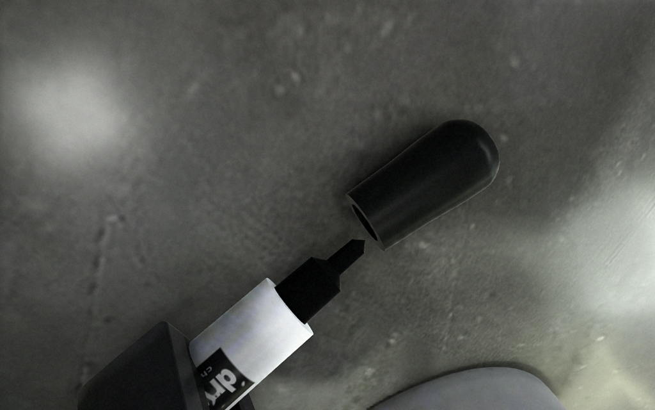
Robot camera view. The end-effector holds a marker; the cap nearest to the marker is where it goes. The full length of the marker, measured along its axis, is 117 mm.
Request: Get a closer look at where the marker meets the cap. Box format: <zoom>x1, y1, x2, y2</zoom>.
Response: <zoom>200, 170, 430, 400</zoom>
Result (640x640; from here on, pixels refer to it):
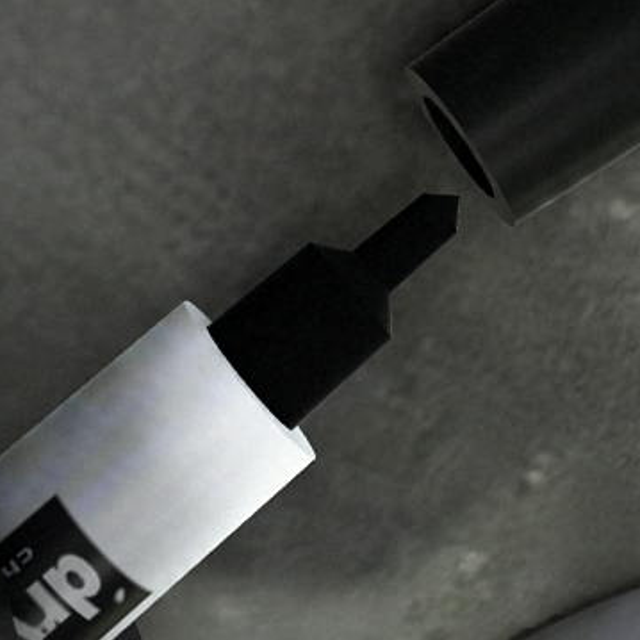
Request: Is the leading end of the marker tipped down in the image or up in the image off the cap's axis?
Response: Up
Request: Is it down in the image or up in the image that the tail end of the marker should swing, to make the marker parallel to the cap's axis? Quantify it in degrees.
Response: 7 degrees up
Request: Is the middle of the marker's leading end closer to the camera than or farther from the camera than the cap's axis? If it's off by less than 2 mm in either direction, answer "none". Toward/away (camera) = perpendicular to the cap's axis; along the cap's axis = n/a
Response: Closer
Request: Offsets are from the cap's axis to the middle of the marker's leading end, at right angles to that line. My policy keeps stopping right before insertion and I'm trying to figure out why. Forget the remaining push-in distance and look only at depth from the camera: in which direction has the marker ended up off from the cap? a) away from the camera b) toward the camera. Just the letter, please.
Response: b
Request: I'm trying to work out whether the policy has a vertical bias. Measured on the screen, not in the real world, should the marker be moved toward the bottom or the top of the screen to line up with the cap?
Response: Top
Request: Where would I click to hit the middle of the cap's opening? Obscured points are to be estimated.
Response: [458, 146]
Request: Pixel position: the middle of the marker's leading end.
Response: [459, 195]
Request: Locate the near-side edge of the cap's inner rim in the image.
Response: [464, 140]
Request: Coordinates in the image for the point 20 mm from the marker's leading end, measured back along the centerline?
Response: [259, 369]
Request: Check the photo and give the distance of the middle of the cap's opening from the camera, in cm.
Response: 10.3 cm
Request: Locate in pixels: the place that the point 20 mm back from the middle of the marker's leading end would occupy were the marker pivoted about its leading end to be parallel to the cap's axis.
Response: [242, 344]
